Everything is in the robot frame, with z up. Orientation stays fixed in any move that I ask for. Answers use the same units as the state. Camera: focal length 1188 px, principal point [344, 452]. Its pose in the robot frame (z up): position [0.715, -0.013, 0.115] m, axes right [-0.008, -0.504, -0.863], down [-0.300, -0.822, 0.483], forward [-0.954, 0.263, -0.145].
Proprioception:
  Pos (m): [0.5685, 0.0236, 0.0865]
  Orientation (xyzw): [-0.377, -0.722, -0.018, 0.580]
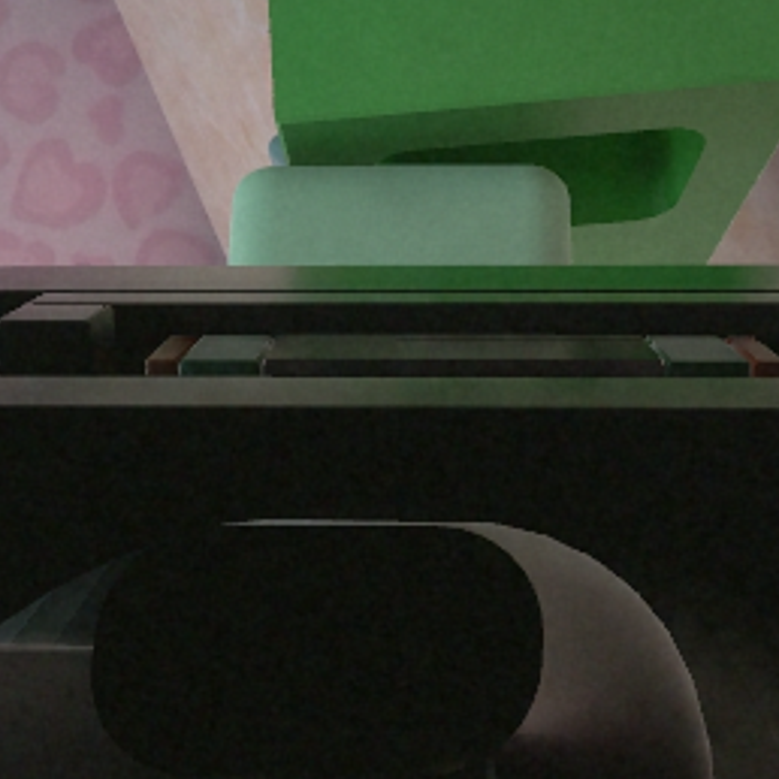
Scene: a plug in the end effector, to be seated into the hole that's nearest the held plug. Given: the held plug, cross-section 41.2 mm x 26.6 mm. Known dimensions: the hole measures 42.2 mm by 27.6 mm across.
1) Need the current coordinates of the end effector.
[0.5685, 0.0236, 0.0865]
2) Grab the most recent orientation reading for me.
[-0.377, -0.722, -0.018, 0.580]
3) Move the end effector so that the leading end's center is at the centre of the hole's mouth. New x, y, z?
[0.5657, 0.0191, 0.0687]
